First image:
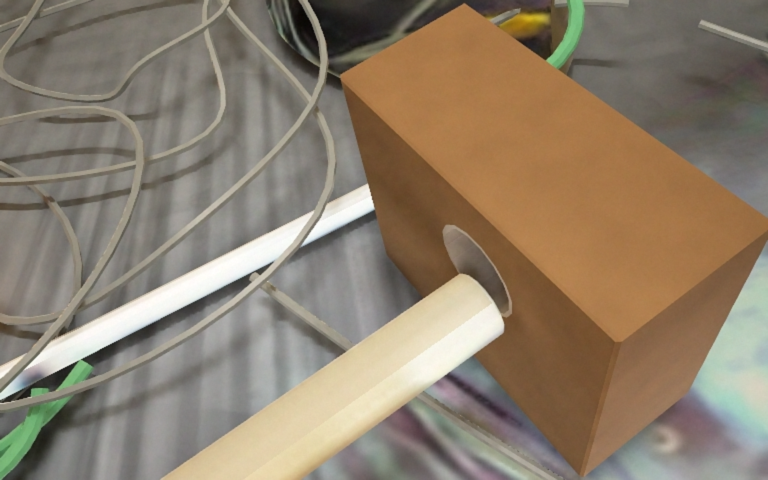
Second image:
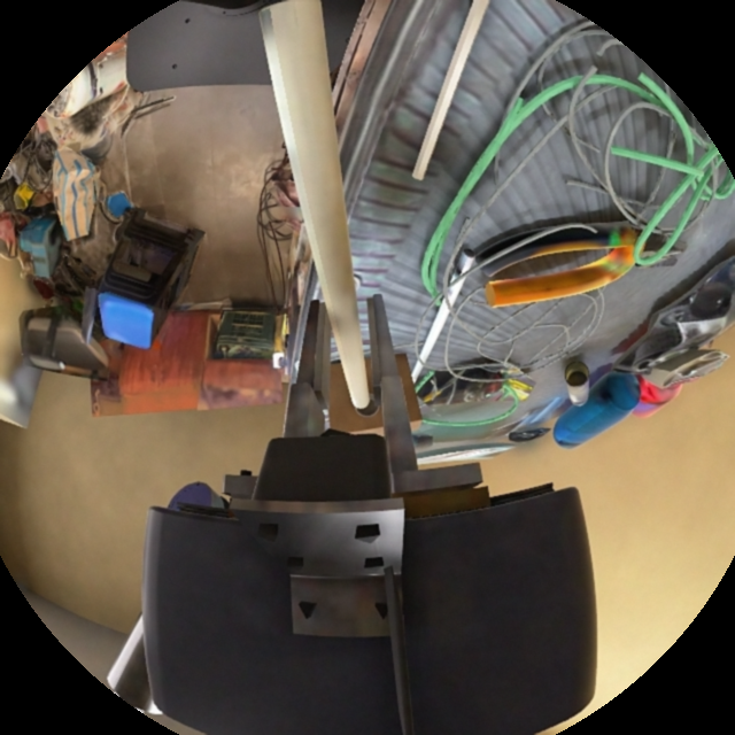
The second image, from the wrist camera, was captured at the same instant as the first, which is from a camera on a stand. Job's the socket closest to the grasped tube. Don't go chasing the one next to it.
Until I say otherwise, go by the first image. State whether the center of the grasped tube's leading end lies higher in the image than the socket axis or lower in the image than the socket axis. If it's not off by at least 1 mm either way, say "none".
lower
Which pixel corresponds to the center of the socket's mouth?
(476, 271)
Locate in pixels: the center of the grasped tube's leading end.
(482, 302)
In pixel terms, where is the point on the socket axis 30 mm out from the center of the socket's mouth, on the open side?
(355, 354)
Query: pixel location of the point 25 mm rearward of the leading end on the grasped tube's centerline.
(382, 372)
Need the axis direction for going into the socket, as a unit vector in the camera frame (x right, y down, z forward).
[0.82, -0.53, 0.23]
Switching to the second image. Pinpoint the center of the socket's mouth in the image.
(367, 404)
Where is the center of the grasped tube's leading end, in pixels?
(361, 400)
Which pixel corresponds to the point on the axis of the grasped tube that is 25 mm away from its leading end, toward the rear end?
(358, 390)
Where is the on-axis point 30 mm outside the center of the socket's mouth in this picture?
(365, 392)
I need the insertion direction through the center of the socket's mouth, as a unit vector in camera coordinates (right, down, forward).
[0.05, 0.45, 0.89]
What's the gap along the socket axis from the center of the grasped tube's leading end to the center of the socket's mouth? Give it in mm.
2.3 mm
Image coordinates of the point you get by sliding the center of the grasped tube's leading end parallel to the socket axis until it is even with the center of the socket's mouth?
(361, 401)
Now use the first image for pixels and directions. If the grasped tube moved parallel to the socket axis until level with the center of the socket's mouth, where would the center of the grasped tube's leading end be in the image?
(491, 296)
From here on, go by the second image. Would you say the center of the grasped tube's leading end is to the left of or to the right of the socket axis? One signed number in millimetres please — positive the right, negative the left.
-4.8
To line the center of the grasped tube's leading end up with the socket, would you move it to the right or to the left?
right
